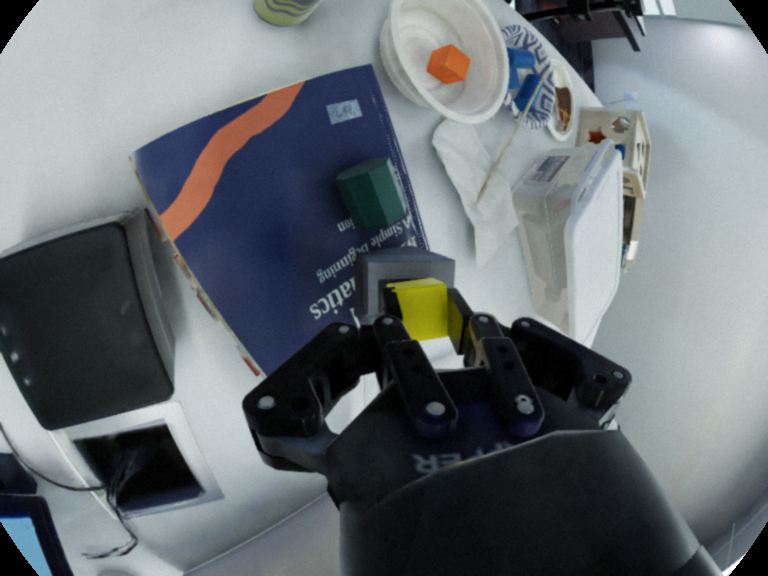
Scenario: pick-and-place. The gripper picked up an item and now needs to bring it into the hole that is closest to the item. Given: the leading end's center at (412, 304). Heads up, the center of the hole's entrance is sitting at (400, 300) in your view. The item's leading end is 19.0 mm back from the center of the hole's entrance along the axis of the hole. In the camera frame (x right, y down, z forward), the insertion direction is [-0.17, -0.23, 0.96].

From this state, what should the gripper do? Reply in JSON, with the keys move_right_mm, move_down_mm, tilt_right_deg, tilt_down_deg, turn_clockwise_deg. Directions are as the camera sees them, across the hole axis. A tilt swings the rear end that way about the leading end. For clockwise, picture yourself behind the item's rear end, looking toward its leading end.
{"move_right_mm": -3.6, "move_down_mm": 3.2, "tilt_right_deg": 5, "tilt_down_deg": 6, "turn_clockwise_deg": 7}
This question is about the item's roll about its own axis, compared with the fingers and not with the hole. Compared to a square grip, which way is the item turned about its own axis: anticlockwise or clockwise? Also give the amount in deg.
anticlockwise, 7°
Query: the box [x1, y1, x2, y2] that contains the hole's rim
[378, 278, 422, 323]
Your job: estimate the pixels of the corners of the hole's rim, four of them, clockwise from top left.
(378, 279), (422, 278), (421, 320), (378, 323)
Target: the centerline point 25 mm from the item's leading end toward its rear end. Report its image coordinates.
(420, 312)
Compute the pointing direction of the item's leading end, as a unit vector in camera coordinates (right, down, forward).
[-0.08, -0.13, 0.99]
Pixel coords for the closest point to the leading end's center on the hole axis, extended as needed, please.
(406, 309)
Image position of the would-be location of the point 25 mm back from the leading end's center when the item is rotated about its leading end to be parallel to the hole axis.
(424, 316)
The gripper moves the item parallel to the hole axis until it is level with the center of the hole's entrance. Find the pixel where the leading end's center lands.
(405, 296)
